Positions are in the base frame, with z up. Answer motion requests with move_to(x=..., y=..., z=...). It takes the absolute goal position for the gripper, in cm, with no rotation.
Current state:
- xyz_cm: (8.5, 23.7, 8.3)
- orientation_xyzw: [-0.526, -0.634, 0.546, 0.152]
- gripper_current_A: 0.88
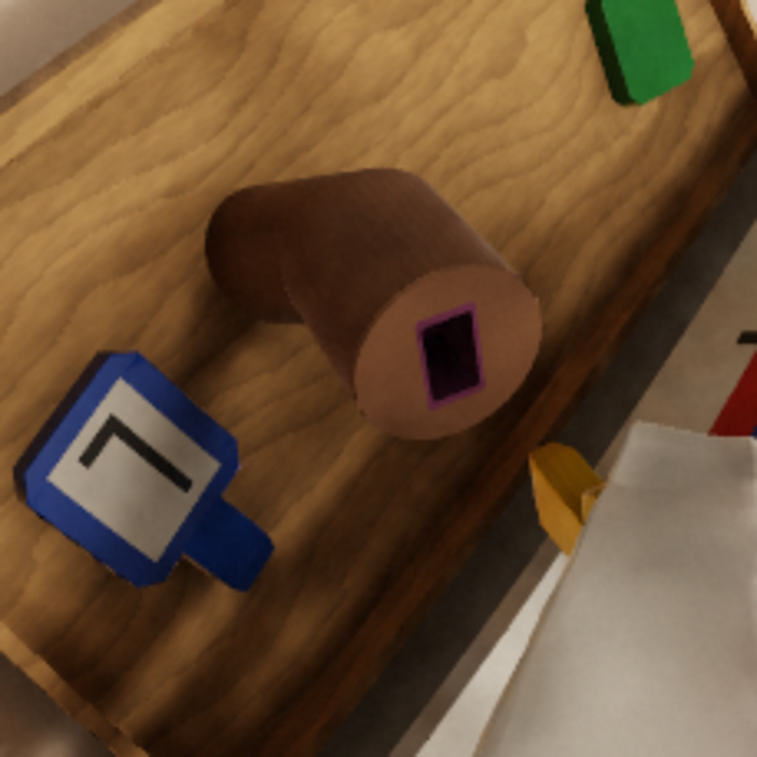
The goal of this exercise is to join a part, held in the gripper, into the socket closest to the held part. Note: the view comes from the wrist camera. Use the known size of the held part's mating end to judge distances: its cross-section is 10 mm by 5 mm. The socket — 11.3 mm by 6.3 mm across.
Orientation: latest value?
[-0.526, -0.634, 0.546, 0.152]
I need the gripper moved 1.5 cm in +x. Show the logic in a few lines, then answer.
Now at (8.5, 23.7, 8.3)
Move by (1.5, 0.0, 0.0)
x: 8.5 + 1.5 = 10.0
y: 23.7 + 0.0 = 23.7
z: 8.3 + 0.0 = 8.3
Answer: move_to(x=10.0, y=23.7, z=8.3)
